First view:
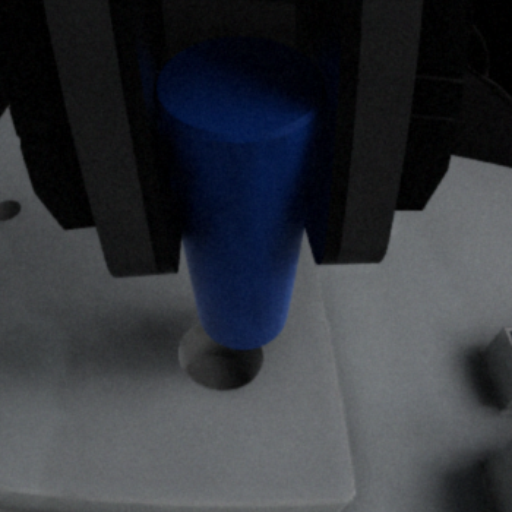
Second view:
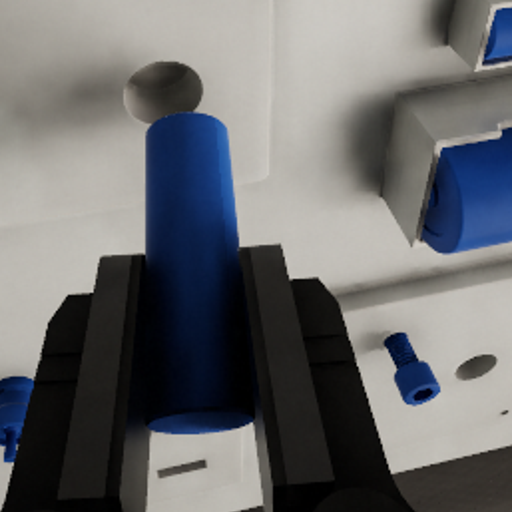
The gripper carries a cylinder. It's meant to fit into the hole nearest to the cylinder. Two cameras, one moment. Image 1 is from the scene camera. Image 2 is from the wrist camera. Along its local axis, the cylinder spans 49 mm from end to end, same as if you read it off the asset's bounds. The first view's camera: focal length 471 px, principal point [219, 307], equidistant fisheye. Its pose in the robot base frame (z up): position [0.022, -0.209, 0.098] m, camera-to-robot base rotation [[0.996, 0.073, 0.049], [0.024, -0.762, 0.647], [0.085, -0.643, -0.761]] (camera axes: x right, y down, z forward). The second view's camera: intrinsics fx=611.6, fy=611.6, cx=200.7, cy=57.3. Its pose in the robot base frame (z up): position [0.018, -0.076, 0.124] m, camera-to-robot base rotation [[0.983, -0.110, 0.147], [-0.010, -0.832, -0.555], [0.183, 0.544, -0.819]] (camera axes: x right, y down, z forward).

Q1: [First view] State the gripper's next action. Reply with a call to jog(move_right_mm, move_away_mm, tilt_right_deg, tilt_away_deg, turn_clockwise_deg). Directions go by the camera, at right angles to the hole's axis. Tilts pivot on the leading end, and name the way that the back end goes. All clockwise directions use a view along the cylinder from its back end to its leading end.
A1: jog(-2.6, -0.6, 5, 16, 0)
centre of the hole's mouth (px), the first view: [221, 353]
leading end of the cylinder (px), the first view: [243, 308]
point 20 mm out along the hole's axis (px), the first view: [231, 285]
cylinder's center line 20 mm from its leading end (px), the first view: [242, 248]
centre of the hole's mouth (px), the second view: [163, 94]
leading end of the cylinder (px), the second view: [186, 134]
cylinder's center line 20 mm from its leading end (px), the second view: [191, 230]
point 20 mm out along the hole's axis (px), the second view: [177, 158]
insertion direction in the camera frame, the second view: [-0.18, -0.54, 0.82]
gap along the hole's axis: 1.40 cm
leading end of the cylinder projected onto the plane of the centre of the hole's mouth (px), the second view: [176, 92]
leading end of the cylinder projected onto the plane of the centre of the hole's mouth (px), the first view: [234, 353]
